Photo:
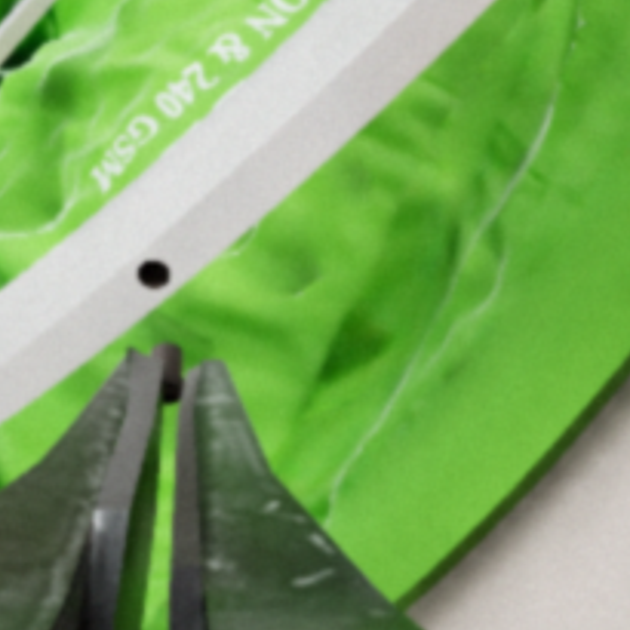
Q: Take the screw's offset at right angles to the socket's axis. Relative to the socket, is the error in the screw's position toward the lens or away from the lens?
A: Away from the lens
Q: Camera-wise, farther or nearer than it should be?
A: Farther
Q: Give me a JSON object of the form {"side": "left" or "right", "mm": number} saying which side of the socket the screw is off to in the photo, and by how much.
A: {"side": "right", "mm": 3.2}
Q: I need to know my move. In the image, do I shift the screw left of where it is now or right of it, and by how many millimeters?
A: Left of it, 3.2 mm
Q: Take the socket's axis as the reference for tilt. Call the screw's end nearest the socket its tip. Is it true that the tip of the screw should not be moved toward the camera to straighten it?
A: Yes
